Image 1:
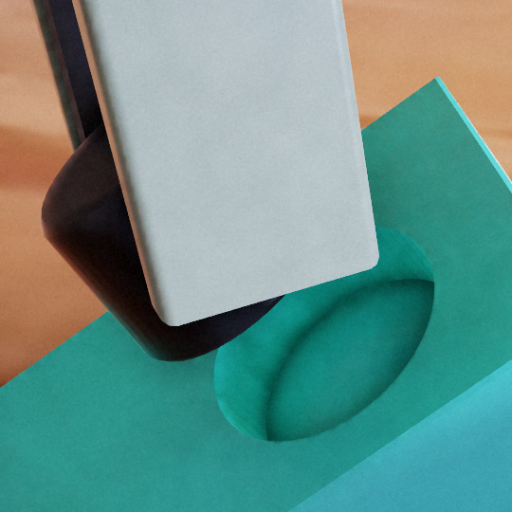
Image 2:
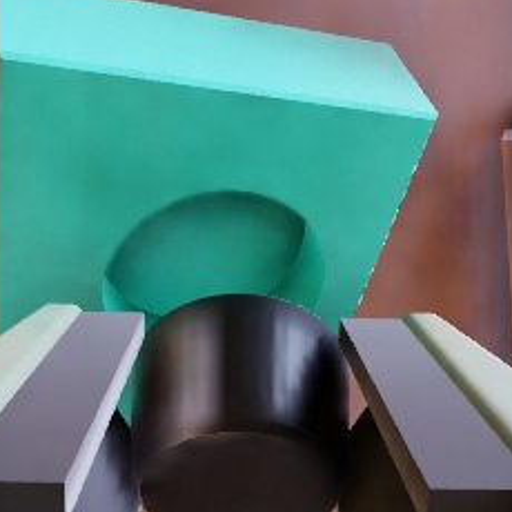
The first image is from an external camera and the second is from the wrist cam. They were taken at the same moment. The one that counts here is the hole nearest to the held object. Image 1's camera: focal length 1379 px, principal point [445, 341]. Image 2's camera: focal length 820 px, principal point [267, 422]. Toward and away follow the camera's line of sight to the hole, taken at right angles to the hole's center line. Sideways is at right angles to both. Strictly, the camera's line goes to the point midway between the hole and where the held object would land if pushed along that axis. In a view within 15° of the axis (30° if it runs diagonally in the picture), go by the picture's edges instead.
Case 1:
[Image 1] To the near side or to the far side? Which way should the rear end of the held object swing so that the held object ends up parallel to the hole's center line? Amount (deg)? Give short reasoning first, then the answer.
If it were straight, the held object would be seen about 55° from end-on
It's seen about 66° from end-on
Its rear end leans 66 - 55 = 11° to the far side, so its leading end points to the near side
=> 11° to the near side

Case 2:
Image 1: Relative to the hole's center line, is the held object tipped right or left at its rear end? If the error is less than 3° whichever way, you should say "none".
none

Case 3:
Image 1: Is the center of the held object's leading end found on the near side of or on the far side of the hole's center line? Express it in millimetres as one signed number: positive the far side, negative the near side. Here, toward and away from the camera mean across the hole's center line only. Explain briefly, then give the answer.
Image 1: leading end at [237, 267], hole at [320, 329]
Image 2: leading end at [240, 374], hole at [216, 288]
Let g be the gap along the axis, d the offset away from image 1's camera, and s the offset to the right in image 1
s ≈ -2.0 mm
In image 1 it looks 11.8 mm out along the axis: 0.77 g + 0.64 d = 11.8
In image 2 it looks 0.0 mm across the axis (right is positive): -0.98 d + 0.17 s = 0.0
Solving: g = 15.6 mm, d = -0.3 mm
=> -0.3
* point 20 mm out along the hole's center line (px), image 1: [226, 230]
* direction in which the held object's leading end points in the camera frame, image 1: [0.57, 0.63, 0.53]
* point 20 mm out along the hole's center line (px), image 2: [244, 388]
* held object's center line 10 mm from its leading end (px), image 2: [240, 432]
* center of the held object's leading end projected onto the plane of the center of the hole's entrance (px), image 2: [219, 298]
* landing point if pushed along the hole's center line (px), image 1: [310, 341]
